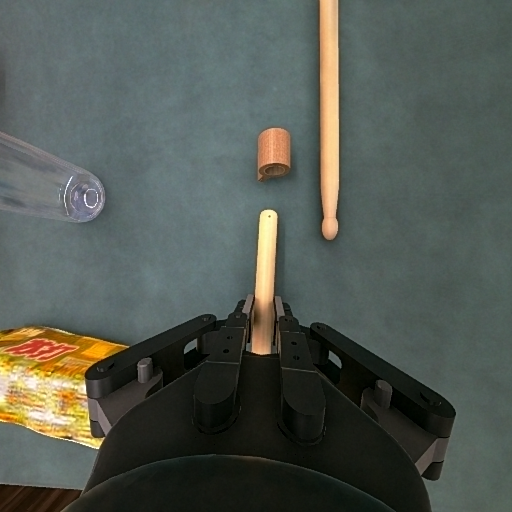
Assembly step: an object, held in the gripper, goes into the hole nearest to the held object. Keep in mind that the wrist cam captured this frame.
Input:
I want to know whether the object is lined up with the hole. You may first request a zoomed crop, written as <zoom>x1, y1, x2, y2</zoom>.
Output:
<zoom>150, 130, 310, 290</zoom>
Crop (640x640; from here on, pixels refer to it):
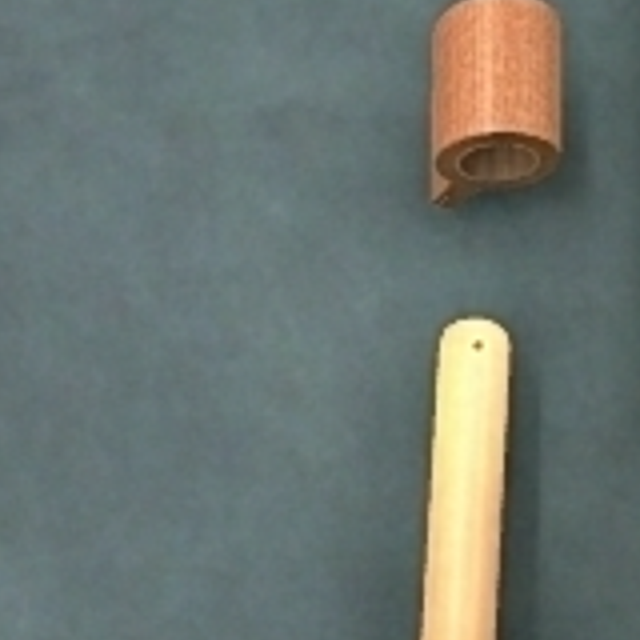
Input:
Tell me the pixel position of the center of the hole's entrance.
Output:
(497, 163)
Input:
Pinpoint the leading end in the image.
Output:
(476, 322)
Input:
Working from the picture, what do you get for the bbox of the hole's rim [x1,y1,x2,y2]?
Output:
[459, 144, 535, 179]
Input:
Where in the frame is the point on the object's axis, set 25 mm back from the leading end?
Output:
(469, 437)
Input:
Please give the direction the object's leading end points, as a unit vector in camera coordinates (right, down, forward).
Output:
[0.06, -0.99, 0.08]
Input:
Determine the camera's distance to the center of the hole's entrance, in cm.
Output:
16.7 cm
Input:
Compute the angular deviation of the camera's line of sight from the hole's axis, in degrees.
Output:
66
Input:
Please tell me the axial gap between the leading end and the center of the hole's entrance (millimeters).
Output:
32.9
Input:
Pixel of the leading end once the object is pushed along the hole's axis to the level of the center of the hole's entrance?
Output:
(475, 167)
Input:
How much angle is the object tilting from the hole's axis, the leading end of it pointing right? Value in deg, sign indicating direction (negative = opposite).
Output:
+3
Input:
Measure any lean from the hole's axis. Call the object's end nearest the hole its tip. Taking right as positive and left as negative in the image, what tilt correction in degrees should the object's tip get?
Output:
-3°
